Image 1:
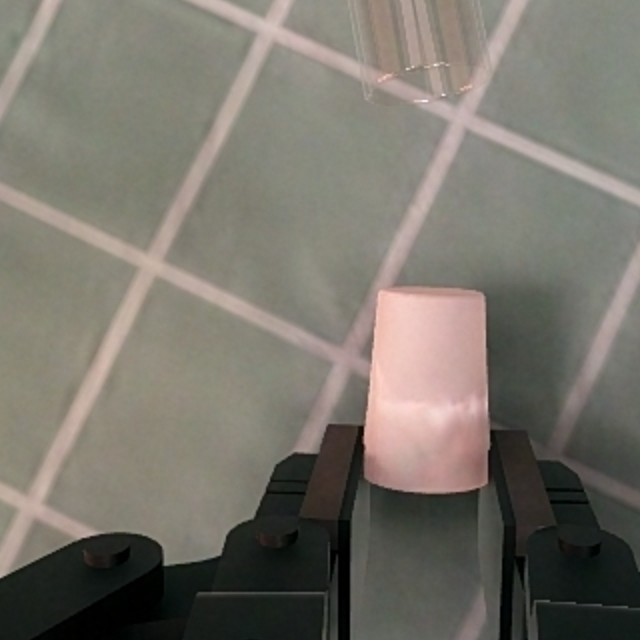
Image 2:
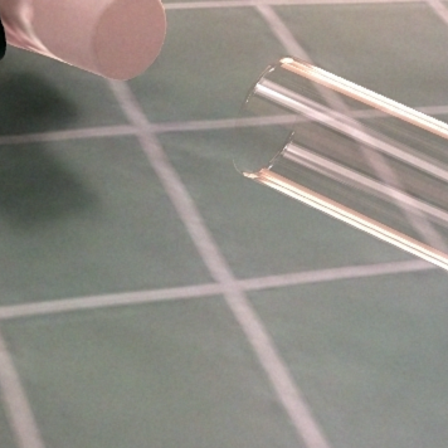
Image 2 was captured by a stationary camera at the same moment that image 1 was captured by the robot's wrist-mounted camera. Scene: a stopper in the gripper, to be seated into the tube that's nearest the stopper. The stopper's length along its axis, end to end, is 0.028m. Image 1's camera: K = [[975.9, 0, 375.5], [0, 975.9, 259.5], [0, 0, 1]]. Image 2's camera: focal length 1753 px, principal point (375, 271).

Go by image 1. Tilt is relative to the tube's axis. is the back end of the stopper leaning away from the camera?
yes
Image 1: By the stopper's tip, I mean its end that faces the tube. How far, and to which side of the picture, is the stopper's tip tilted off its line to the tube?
12° to the right
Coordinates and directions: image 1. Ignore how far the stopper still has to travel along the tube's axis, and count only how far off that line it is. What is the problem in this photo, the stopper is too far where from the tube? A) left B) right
A
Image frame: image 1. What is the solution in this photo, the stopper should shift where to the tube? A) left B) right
B
